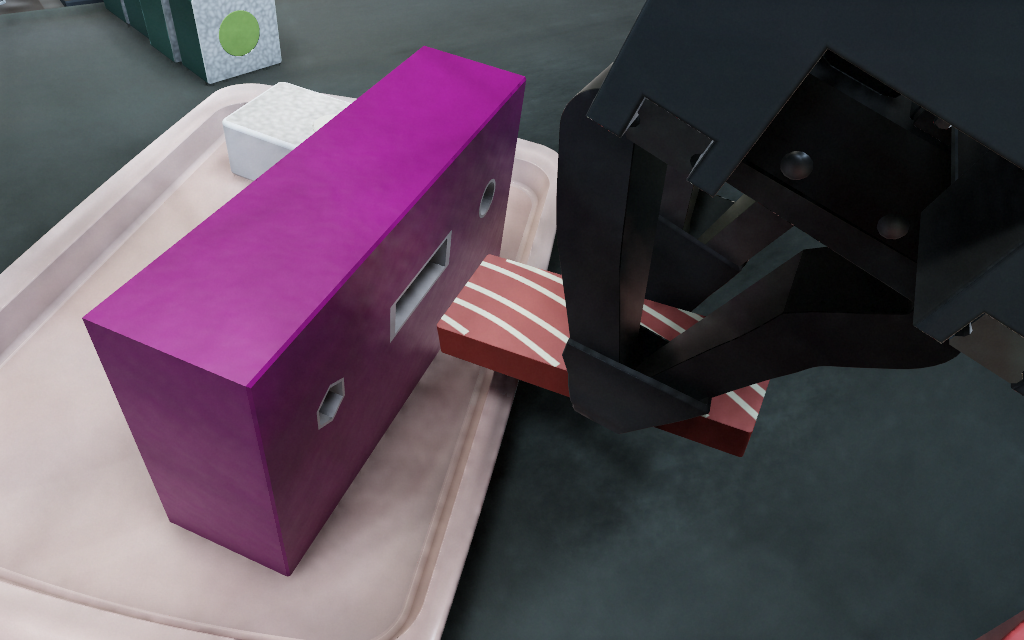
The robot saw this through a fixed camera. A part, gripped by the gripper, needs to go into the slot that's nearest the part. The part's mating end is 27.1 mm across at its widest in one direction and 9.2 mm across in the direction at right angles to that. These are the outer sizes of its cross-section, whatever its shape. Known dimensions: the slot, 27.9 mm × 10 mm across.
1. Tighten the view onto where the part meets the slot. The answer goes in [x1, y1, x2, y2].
[340, 0, 880, 540]
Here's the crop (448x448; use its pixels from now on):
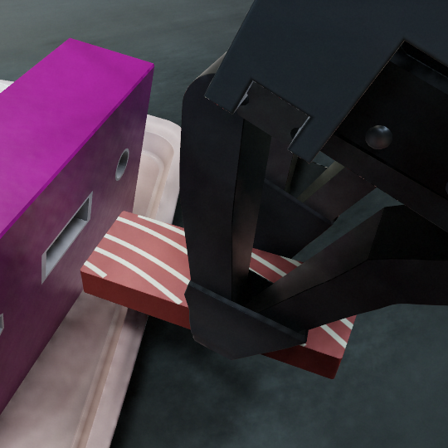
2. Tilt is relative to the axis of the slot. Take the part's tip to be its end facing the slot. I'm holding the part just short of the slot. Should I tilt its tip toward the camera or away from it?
Toward the camera.
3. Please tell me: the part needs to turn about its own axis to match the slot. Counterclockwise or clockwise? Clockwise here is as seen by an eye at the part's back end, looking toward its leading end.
clockwise
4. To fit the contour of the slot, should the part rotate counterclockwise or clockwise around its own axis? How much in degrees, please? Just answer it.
clockwise, 5°
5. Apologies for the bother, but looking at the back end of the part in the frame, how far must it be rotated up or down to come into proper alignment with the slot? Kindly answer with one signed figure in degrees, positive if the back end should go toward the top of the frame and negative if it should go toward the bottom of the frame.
-2°
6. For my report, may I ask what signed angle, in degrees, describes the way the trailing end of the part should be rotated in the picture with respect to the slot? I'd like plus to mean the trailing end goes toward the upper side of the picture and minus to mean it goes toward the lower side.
-2°
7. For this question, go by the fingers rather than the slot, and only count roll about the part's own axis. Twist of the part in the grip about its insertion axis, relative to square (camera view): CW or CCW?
CCW
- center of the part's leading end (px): (102, 249)
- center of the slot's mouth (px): (68, 235)
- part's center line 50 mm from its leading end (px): (266, 302)
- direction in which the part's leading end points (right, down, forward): [-0.90, -0.29, 0.33]
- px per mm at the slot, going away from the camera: 1.0
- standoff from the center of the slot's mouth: 11.4 mm
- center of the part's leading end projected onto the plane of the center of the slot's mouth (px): (67, 236)
